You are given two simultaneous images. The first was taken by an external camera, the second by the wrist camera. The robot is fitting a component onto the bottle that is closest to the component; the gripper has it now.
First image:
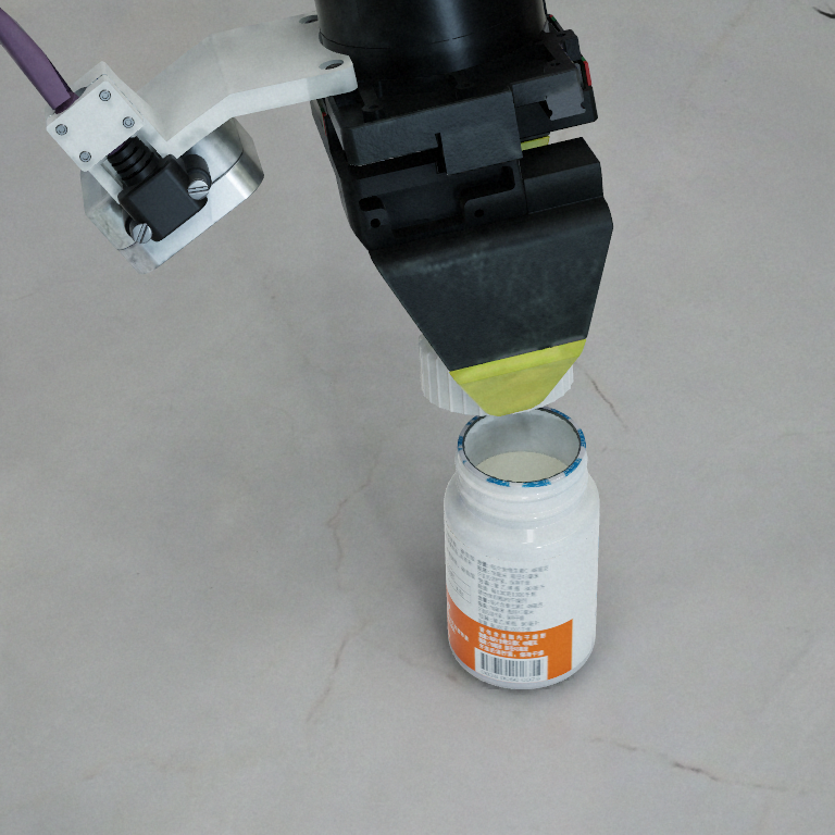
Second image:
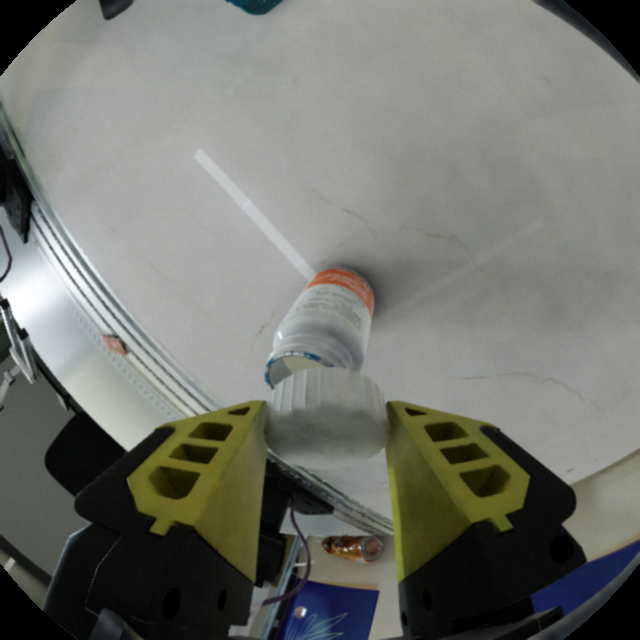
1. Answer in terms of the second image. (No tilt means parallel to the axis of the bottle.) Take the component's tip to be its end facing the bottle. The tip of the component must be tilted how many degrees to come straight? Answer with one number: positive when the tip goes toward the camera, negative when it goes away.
+4°
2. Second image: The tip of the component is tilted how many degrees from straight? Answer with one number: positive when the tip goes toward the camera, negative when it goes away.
-4°
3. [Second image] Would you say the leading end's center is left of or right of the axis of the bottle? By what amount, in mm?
11.0 mm right
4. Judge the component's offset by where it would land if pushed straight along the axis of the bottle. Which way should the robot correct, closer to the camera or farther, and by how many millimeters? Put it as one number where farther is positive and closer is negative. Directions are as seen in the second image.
+6.9 mm
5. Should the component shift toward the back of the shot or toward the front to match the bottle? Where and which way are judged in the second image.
Toward the back
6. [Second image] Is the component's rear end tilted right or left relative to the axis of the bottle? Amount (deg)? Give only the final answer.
14° right
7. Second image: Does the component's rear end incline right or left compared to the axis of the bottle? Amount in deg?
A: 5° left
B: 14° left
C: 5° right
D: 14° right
D
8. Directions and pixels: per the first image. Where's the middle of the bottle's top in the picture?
(521, 443)
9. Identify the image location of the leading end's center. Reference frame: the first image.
(497, 383)
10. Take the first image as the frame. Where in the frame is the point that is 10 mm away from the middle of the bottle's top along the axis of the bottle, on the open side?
(521, 415)
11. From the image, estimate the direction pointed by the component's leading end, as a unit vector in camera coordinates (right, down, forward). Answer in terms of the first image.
[0.08, 0.90, 0.43]
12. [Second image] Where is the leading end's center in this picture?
(326, 408)
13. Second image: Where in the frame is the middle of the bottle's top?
(304, 386)
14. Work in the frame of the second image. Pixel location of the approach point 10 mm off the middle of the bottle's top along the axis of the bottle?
(296, 404)
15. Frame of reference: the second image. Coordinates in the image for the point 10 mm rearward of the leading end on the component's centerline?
(326, 430)
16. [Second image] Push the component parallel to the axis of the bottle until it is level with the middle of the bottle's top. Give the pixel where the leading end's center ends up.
(333, 384)
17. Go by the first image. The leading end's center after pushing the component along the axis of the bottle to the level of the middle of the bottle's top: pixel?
(497, 417)
